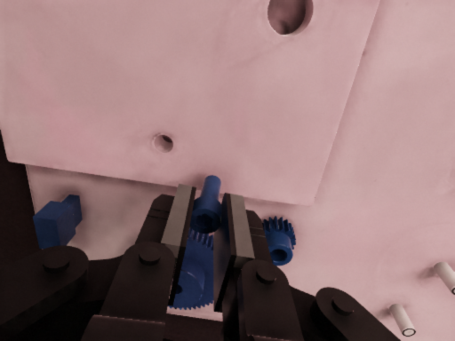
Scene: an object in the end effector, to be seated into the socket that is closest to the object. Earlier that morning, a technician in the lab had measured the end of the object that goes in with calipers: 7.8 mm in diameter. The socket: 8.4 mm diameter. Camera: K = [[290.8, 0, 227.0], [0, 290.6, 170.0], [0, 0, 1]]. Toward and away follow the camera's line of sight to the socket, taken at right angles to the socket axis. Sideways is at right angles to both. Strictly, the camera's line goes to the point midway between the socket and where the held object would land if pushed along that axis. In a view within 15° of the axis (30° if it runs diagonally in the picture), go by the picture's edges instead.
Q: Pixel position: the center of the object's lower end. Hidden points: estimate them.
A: (212, 182)

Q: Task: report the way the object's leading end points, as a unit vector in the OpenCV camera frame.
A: [0.07, -0.51, 0.86]

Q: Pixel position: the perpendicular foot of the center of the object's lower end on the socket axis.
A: (158, 151)

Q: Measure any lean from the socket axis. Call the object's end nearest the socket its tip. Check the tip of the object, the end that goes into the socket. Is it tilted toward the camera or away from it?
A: Toward the camera

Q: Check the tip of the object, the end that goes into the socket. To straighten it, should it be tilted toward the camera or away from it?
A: Away from it

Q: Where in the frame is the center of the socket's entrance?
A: (163, 144)

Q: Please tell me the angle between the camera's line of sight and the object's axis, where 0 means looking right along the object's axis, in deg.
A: 33.7

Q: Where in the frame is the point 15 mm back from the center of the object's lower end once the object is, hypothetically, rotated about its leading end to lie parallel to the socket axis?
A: (208, 200)

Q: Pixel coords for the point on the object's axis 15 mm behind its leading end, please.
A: (208, 202)

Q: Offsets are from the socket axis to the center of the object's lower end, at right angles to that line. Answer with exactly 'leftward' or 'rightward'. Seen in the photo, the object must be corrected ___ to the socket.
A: leftward

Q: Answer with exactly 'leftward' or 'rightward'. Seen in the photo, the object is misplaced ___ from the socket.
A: rightward

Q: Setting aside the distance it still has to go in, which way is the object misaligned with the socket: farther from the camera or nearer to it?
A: Farther

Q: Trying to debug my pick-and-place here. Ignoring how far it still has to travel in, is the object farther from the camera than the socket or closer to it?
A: Farther

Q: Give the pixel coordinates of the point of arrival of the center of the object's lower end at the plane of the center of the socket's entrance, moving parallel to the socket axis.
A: (214, 173)
